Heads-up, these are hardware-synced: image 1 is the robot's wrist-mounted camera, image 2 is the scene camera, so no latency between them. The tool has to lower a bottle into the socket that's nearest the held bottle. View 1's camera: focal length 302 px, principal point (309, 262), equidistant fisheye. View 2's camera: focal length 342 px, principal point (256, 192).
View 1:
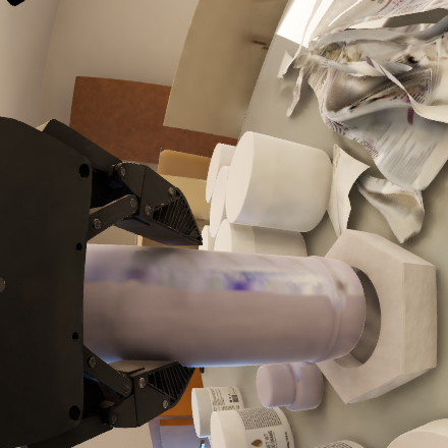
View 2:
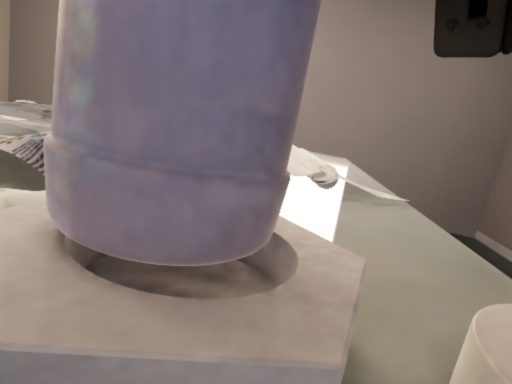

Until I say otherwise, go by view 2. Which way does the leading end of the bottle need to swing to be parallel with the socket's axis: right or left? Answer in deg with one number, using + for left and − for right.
0

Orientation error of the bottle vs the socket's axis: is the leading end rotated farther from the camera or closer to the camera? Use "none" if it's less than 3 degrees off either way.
none

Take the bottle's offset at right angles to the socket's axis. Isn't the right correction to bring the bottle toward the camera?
Yes

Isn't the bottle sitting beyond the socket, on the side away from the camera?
Yes
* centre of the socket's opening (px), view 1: (346, 317)
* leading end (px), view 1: (337, 308)
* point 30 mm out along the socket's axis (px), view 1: (310, 318)
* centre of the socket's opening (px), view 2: (190, 238)
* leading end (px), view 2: (168, 223)
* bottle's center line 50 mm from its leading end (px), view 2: (188, 75)
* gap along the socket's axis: 3.3 mm
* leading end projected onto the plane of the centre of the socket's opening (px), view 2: (167, 232)
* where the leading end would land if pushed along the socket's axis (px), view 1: (341, 308)

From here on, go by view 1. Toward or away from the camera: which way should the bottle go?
Toward the camera
